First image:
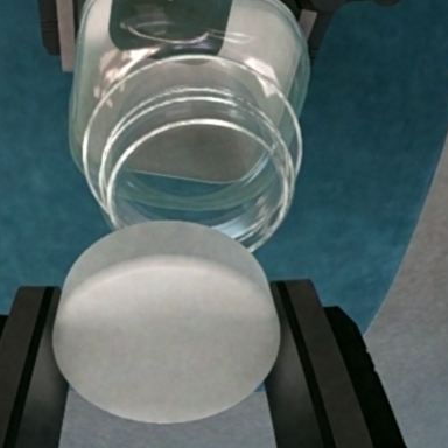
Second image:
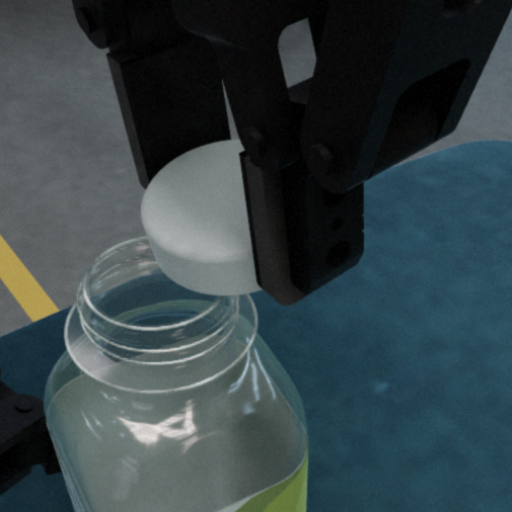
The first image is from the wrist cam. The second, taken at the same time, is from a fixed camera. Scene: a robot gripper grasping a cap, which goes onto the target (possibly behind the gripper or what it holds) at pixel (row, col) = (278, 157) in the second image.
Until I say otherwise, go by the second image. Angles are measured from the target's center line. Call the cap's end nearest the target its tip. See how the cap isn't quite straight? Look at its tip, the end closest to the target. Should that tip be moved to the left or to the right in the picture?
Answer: Left
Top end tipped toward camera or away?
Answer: toward
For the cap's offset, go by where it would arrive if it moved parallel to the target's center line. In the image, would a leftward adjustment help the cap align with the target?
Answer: Yes
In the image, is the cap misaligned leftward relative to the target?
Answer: No
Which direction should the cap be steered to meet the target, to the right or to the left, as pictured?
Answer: It should be steered to the left.
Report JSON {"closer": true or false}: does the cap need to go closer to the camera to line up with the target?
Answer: {"closer": true}
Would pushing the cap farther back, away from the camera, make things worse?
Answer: Yes
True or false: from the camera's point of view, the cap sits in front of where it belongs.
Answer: False
